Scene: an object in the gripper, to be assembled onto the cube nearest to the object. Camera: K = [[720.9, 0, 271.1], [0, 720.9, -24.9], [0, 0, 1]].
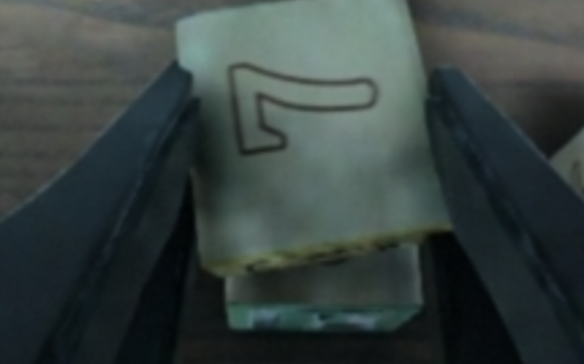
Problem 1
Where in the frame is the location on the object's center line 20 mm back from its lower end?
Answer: (307, 131)
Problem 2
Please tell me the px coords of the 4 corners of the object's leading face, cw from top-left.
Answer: (199, 81), (375, 54), (418, 244), (222, 277)
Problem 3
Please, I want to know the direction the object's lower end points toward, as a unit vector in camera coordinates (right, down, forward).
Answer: [0.01, 0.41, 0.91]
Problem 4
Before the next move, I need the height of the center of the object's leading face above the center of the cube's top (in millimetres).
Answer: 4.1
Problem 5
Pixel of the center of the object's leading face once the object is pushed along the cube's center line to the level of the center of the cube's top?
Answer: (301, 167)
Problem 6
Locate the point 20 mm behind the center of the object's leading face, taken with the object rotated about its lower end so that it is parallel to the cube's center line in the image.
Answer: (313, 110)
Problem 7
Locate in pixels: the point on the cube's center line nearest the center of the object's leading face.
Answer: (325, 195)
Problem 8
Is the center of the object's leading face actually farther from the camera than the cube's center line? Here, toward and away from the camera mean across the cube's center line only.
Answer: yes
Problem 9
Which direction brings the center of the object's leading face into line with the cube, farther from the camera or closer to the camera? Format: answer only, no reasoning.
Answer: closer
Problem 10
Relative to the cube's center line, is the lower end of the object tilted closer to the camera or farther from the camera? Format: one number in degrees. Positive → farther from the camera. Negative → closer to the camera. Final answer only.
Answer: 8
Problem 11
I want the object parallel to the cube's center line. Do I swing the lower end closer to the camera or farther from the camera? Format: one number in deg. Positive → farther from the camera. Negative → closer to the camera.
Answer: -8
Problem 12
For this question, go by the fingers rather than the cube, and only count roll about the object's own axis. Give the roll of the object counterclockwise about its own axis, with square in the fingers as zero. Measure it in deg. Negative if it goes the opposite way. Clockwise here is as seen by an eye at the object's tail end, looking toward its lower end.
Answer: 11
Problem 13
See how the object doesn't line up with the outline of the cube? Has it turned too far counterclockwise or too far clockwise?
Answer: counterclockwise
